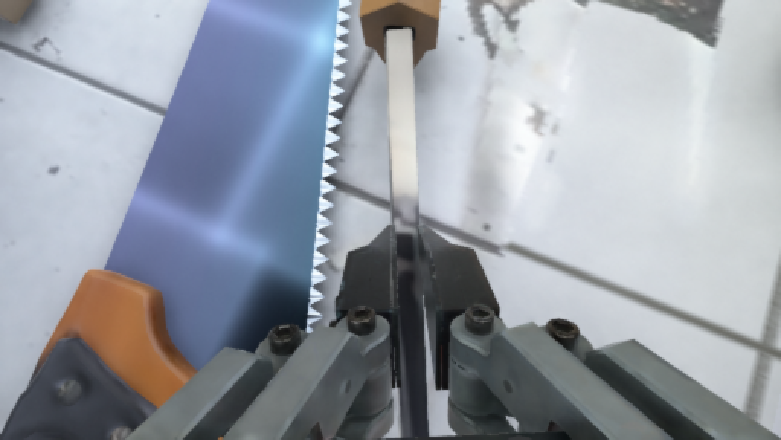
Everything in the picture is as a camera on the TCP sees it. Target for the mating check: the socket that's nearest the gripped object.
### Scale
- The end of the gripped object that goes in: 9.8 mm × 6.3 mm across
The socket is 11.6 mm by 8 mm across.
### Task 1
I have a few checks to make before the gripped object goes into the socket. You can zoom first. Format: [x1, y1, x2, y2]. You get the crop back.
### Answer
[340, 0, 500, 160]
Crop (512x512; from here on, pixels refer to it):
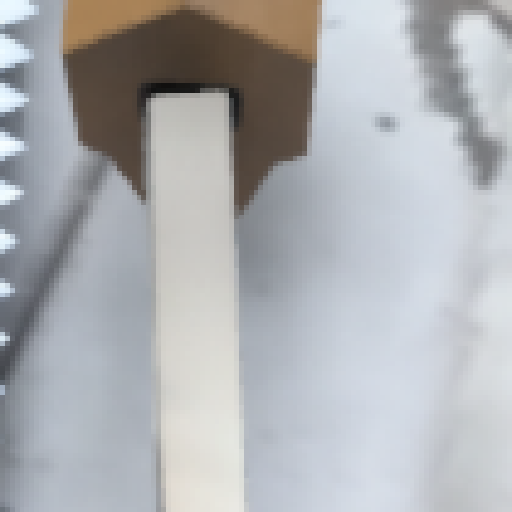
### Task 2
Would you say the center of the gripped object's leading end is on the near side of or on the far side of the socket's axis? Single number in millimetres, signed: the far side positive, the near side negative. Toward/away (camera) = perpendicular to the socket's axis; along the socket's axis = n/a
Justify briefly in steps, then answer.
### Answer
Leading end at (186, 105), socket at (190, 107)
Gap along the axis ≈ 4.5 mm
Pushed straight in, it lands at (189, 71)
Its miss has a component of 35.4 px to the near side
Scale that way ≈ 5.56 px/mm
Offset = 35.4 / 5.56 = 6.4 mm
So: -6.4
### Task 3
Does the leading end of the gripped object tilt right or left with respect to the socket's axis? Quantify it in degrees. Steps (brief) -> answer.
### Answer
Leading end at (186, 105)
30 mm back along its center line: (196, 348)
If it were straight, that would be at (163, 342)
The difference has a component of 32.8 px right
At about 8.91 px/mm, that's 32.8 / 8.91 = 3.7 mm
Its back end leans asin(3.7 / 30) = 7° that way, so its leading end points left
So: left, 7°
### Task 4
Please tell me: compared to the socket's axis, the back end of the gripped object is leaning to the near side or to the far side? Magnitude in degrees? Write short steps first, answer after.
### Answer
If it were straight, the gripped object would be seen about 54° from end-on
It's seen about 56° from end-on
Its back end leans 56 - 54 = 2° to the far side, so its leading end points to the near side
So: far side, 2°
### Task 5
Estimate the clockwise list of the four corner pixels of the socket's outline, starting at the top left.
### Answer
(140, 83), (237, 87), (237, 130), (145, 126)
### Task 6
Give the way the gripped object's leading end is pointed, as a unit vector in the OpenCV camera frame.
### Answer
[-0.03, -0.99, 0.16]
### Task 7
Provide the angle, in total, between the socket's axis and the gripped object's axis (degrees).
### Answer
7°
